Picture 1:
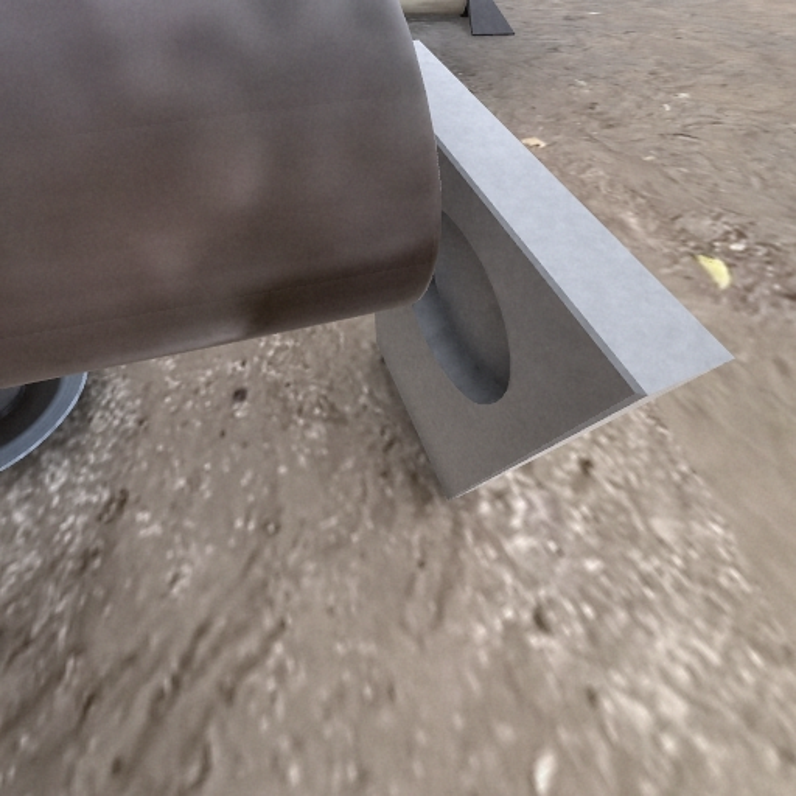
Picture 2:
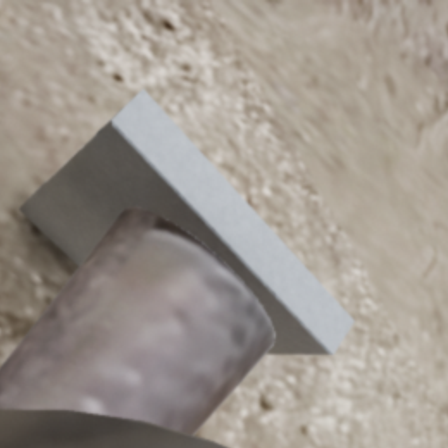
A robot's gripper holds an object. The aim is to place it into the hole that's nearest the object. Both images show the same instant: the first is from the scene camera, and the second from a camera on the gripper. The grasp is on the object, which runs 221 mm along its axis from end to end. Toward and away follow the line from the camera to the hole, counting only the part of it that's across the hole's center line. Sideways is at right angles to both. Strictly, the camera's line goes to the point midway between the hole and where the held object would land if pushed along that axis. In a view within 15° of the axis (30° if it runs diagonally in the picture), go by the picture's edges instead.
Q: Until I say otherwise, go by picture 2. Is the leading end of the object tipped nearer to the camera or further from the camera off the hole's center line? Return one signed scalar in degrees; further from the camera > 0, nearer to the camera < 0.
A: -1
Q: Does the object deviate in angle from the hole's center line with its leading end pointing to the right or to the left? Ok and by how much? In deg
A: right, 1°
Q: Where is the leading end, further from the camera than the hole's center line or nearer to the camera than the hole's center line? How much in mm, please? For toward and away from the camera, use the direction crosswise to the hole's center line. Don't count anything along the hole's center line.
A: nearer, 34 mm
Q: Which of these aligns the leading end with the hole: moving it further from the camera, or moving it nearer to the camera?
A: further
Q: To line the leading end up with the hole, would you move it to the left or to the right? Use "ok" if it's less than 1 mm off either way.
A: ok
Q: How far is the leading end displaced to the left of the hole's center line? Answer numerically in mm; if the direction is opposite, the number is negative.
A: 0
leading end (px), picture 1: [366, 150]
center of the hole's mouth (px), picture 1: [442, 306]
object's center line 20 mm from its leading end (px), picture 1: [241, 174]
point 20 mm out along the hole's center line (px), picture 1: [369, 328]
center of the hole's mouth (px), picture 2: [199, 275]
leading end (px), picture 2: [198, 278]
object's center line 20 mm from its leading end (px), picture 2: [154, 331]
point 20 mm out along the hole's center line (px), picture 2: [164, 319]
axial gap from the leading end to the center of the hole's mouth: 15 mm
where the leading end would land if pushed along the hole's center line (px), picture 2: [228, 240]
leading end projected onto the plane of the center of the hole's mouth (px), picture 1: [450, 135]
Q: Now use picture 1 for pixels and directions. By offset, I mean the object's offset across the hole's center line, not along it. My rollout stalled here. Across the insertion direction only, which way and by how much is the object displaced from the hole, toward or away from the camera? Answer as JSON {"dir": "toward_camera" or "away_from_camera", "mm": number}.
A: {"dir": "toward_camera", "mm": 14}
